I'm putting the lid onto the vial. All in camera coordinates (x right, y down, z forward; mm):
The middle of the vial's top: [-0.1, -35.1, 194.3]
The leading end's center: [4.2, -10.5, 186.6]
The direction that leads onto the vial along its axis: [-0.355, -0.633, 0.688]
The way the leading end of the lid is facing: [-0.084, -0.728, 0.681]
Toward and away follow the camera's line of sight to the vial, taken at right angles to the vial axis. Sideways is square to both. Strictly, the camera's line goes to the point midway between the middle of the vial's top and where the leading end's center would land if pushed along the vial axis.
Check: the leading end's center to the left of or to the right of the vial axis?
Left
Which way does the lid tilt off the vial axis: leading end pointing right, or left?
Right
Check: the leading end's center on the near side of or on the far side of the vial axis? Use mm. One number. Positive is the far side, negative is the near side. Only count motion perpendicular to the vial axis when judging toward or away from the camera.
10
